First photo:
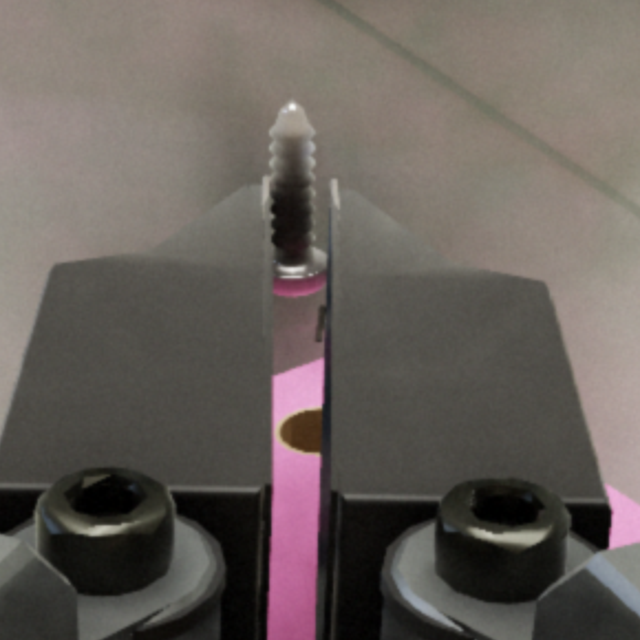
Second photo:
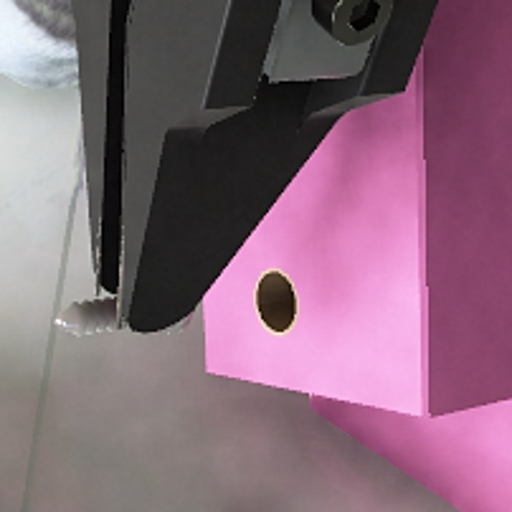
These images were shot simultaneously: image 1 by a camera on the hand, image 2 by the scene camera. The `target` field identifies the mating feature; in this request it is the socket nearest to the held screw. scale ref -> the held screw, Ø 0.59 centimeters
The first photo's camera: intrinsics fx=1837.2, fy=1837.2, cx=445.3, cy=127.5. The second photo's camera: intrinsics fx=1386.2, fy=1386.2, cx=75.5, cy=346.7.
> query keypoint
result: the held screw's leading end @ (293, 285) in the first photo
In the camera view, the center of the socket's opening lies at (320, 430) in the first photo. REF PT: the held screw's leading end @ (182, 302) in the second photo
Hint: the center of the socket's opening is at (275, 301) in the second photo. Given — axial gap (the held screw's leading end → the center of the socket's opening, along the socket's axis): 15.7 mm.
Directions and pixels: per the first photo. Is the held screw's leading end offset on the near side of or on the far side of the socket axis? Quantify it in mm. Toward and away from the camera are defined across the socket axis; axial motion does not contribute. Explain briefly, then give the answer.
The first photo: leading end at (293, 285), socket at (320, 430)
The second photo: leading end at (182, 302), socket at (275, 301)
Let g be the gap along the axis, d the offset away from the first photo's camera, and s the offset to the right in the first photo
s ≈ -2.0 mm
In the first photo it looks 11.1 mm out along the axis: 0.85 g + 0.53 d = 11.1
In the second photo it looks -1.4 mm across the axis (down is positive): 0.71 d - 0.71 s = -1.4
Solving: g = 15.5 mm, d = -4.0 mm
Final answer: near side, 4.0 mm

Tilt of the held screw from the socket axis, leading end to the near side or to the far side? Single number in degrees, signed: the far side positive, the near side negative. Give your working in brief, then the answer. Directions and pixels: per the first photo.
If it were straight, the held screw would be seen about 63° from end-on
It's seen about 63° from end-on
Its tail end leans 63 - 63 = 0°
Final answer: 0

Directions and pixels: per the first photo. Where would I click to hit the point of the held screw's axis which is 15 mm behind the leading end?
(292, 105)

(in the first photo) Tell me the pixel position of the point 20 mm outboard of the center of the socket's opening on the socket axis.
(318, 212)

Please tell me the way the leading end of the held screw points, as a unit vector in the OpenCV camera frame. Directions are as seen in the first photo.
[-0.03, 0.93, 0.38]

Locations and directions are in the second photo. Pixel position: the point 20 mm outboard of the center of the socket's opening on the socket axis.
(128, 325)

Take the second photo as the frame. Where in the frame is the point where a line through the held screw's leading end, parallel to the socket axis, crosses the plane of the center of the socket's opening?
(298, 284)

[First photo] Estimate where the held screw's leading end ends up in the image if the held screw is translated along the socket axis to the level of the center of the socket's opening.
(296, 458)

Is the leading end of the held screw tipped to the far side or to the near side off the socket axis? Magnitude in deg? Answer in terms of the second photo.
near side, 1°

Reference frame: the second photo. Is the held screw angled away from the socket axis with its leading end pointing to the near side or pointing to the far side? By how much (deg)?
near side, 1°
